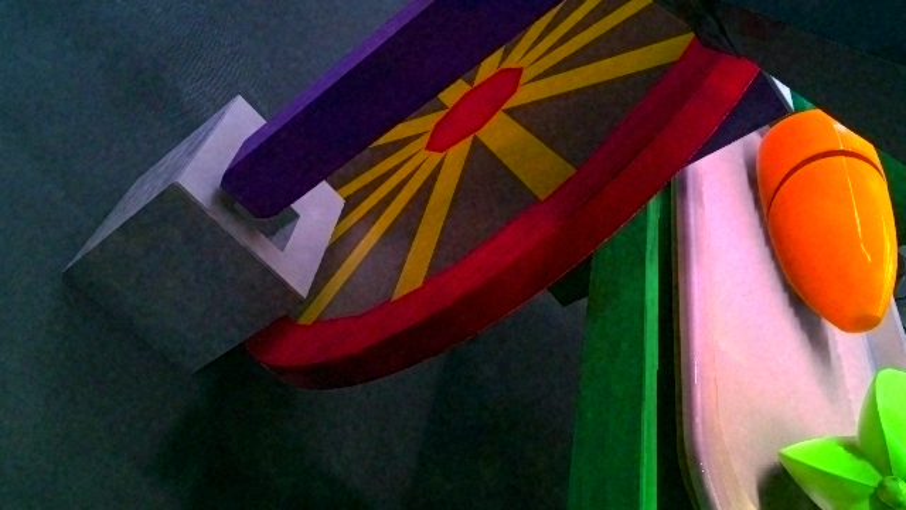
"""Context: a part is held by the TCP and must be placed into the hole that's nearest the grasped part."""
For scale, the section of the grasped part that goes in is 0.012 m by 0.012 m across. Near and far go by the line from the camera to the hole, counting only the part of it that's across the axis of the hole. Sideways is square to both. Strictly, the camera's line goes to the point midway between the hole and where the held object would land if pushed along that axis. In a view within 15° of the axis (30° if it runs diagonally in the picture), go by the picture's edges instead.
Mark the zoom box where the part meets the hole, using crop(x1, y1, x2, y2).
crop(100, 30, 390, 320)
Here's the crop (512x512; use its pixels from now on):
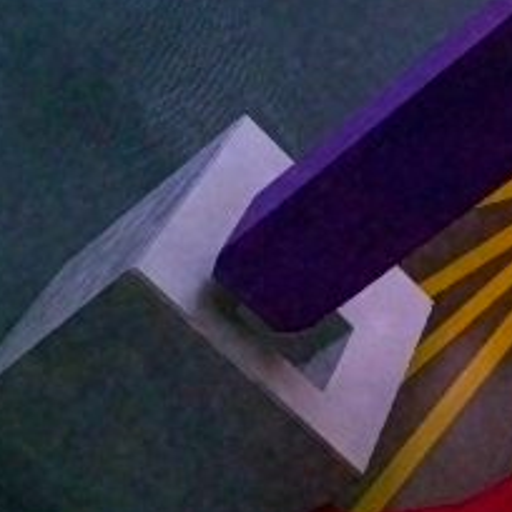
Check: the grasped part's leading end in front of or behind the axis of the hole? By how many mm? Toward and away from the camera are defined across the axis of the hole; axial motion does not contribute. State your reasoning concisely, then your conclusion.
Leading end at x=256, y=281, hole at x=297, y=320
Gap along the axis ≈ 2.9 mm
Pushed straight in, it lands at x=238, y=295
Its miss has a component of 30.5 px toward the viewer
Scale that way ≈ 5.42 px/mm
Offset = 30.5 / 5.42 = 5.6 mm
So: in front, 5.6 mm
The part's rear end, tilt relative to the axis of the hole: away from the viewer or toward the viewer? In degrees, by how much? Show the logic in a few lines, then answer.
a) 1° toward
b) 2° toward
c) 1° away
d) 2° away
If it were straight, the part would be seen about 54° from end-on
It's seen about 52° from end-on
Its rear end leans 54 - 52 = 2° toward the viewer, so its leading end points away from the viewer
So: b
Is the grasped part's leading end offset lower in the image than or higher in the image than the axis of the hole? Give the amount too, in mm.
higher, 5.9 mm
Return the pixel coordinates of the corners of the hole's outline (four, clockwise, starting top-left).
x=272, y=248, x=354, y=328, x=323, y=394, x=234, y=311
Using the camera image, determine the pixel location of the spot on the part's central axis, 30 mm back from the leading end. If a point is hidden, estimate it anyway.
x=450, y=128
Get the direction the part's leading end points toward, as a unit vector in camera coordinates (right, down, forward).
[-0.75, 0.46, 0.48]
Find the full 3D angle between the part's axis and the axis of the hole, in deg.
2°
